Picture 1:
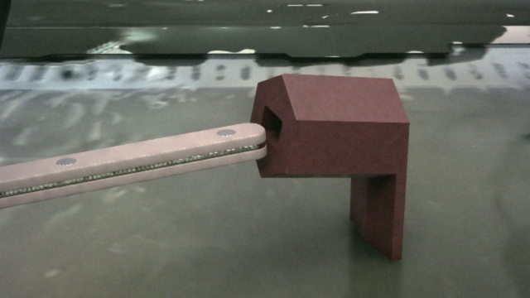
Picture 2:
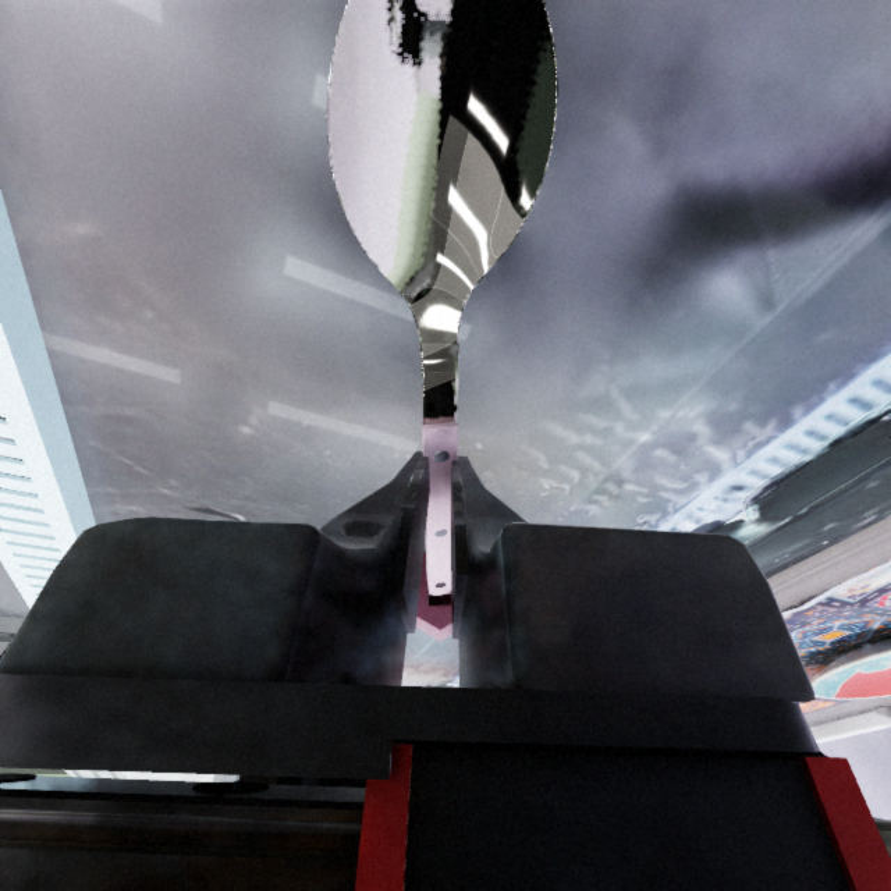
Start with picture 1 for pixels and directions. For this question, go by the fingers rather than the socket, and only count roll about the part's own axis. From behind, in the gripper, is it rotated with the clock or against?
against
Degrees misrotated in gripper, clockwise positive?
-11°
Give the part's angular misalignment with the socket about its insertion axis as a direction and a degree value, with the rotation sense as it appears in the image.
anticlockwise 7 deg
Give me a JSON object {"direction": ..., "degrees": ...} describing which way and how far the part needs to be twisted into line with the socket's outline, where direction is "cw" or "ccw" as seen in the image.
{"direction": "cw", "degrees": 7}
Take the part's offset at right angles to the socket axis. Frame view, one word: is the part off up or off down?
down
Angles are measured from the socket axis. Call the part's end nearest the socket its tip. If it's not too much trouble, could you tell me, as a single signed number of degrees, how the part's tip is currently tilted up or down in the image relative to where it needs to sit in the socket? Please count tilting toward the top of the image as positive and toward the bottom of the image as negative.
+11°
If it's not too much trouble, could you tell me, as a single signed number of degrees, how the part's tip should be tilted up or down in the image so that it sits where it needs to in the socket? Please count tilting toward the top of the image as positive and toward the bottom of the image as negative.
-11°
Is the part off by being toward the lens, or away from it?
Away from the lens, 1.4 mm.
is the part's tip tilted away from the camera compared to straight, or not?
no
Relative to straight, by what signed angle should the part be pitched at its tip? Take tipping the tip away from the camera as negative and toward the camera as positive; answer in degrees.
-6°
